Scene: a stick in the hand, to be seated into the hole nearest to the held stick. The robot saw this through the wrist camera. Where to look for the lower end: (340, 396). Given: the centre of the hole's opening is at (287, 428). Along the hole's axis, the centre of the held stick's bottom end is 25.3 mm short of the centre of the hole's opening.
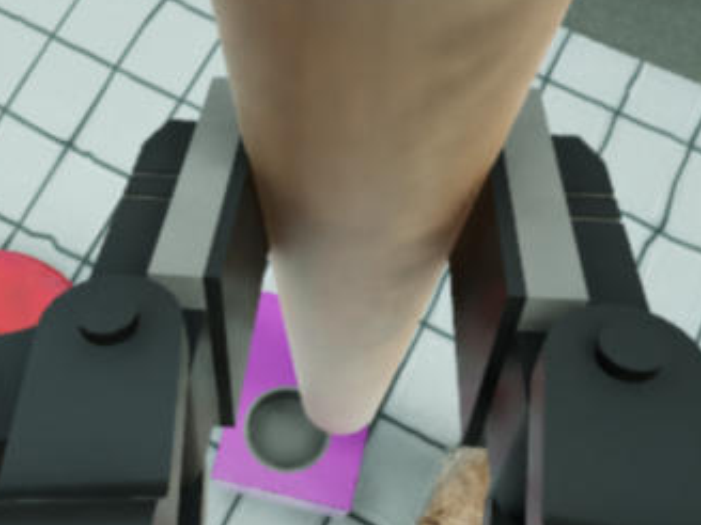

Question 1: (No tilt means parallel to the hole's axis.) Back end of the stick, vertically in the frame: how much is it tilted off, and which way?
4°, down

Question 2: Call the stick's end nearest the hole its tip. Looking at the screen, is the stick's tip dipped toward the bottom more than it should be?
No

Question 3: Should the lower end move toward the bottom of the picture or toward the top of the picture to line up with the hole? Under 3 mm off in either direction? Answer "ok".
down

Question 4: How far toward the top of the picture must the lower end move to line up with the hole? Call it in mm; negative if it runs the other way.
-7

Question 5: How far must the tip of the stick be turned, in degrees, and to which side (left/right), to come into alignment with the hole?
5 degrees, left

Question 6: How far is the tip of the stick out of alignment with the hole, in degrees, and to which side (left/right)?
5 degrees, right
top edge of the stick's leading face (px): (339, 359)
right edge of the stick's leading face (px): (379, 396)
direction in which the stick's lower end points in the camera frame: [0.09, 0.15, 0.98]
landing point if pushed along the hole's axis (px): (334, 411)
